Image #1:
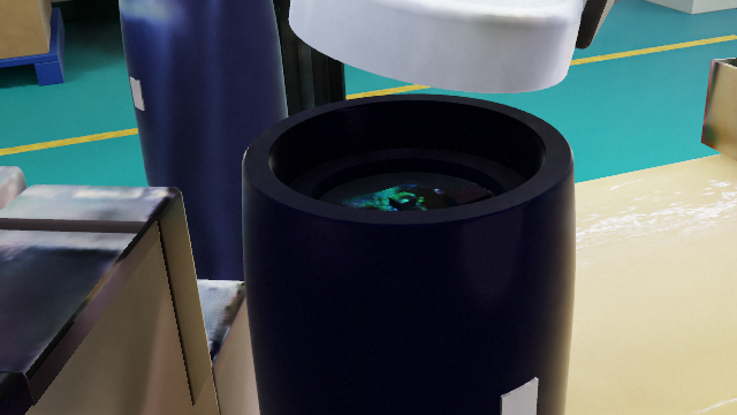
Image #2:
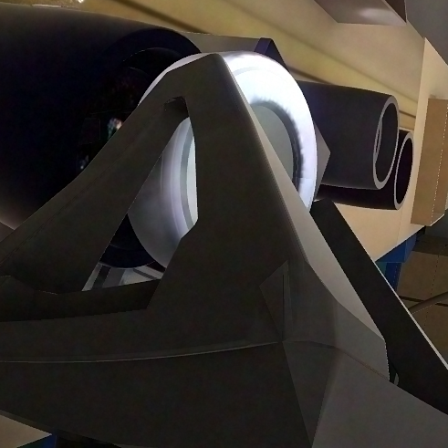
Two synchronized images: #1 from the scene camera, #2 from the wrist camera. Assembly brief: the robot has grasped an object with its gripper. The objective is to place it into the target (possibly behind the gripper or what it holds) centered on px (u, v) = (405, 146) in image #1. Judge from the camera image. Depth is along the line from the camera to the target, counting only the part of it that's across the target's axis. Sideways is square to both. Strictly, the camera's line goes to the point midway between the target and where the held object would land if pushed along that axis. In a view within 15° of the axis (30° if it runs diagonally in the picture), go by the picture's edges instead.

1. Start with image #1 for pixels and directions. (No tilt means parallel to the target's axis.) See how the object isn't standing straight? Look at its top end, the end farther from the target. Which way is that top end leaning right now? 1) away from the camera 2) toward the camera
2
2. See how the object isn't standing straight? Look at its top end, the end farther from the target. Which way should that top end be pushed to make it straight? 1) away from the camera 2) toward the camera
1
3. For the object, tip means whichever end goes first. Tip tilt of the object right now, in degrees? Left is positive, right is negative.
+12°
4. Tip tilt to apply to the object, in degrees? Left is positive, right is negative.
-12°
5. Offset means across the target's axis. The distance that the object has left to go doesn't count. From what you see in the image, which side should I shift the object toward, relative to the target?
The left
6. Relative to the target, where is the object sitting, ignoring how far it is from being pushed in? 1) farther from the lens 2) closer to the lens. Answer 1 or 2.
1
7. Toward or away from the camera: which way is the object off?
Away from the camera
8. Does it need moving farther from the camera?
No.
